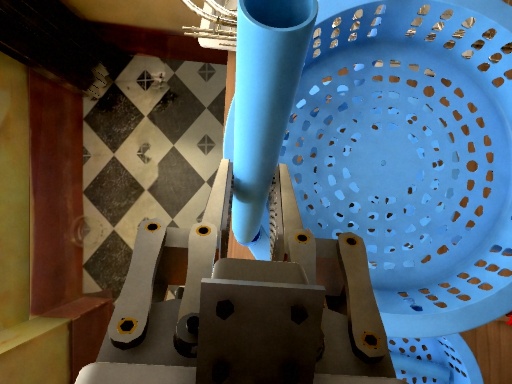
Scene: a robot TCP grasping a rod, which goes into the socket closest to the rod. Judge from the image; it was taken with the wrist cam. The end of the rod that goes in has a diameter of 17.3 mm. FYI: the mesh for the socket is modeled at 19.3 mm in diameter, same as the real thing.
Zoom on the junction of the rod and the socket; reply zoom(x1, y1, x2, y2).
zoom(200, 190, 300, 290)
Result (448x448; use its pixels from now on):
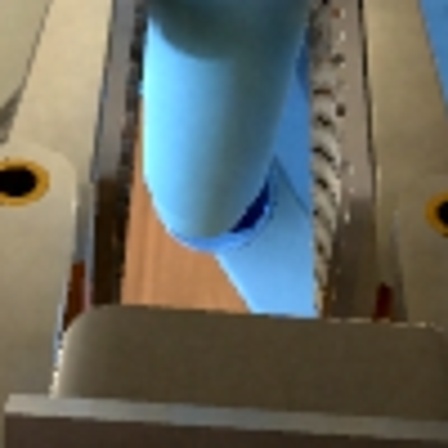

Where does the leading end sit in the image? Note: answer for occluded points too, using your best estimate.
(200, 194)

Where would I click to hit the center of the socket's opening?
(216, 190)

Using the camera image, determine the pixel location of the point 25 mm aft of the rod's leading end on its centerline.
(207, 150)

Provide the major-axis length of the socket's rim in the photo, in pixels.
107 px

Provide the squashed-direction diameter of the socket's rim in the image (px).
105 px

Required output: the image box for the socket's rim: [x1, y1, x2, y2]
[163, 137, 269, 244]

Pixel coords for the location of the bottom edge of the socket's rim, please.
(216, 244)

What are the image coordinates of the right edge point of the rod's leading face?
(248, 196)

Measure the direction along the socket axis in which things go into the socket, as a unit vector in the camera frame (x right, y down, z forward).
[0.09, 0.06, 0.99]

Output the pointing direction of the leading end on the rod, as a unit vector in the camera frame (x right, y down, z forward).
[-0.07, 0.39, 0.92]

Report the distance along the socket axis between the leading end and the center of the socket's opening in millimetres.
Can't tell exactly from nearly end-on: probably 0 to 21 mm. A look from the side would settle it.

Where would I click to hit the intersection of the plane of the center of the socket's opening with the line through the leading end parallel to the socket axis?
(204, 192)

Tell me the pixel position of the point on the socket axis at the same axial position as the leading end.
(213, 192)

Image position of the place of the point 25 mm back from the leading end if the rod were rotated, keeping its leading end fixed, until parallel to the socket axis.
(183, 202)

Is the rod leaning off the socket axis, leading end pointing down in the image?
yes

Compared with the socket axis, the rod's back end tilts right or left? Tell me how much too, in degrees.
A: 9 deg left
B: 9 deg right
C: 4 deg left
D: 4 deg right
B

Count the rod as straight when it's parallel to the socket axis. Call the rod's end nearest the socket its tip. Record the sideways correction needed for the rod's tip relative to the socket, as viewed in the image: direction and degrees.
Right, 9°
